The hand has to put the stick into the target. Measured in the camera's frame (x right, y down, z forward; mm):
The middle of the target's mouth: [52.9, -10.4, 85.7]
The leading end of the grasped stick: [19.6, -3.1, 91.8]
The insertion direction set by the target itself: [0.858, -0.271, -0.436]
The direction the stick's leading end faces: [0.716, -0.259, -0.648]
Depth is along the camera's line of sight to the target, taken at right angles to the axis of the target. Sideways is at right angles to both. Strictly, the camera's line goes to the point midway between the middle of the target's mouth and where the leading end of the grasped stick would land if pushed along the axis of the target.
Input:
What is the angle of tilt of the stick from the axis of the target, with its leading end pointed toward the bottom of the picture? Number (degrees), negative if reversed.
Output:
-1.1
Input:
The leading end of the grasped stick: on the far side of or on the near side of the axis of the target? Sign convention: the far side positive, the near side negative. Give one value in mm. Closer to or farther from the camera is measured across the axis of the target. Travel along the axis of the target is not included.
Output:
-9.5
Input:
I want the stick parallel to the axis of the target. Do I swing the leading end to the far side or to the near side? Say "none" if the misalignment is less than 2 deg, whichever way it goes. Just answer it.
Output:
Far side
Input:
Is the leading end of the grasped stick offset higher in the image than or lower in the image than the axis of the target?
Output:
Higher
